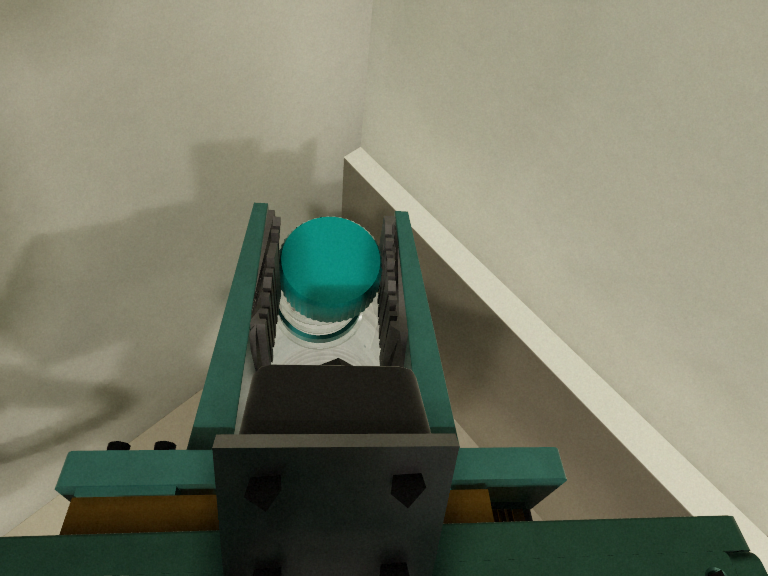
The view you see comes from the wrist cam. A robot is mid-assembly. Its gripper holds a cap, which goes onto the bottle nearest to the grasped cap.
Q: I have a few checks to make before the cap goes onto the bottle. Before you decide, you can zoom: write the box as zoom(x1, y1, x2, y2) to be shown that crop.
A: zoom(230, 180, 440, 390)
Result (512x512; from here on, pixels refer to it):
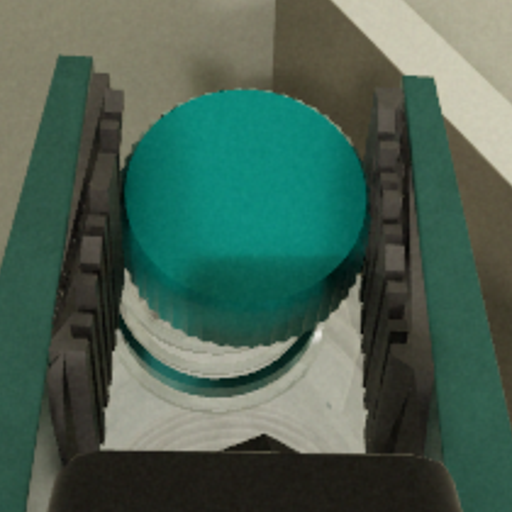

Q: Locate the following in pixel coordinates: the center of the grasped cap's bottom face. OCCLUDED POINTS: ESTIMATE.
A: (244, 234)

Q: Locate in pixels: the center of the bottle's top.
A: (217, 255)

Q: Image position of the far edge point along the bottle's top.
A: (215, 165)

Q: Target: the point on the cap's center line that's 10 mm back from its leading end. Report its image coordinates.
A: (246, 199)

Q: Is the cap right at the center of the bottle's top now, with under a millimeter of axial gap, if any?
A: no

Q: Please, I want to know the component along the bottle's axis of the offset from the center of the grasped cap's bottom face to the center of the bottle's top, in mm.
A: 6

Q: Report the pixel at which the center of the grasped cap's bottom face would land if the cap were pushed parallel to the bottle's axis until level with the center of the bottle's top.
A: (244, 255)

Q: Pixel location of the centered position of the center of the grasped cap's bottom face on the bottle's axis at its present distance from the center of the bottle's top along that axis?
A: (216, 234)

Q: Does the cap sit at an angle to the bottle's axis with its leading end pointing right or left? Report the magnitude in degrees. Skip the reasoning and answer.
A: 2 deg left

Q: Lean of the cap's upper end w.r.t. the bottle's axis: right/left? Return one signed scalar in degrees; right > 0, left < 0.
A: 2
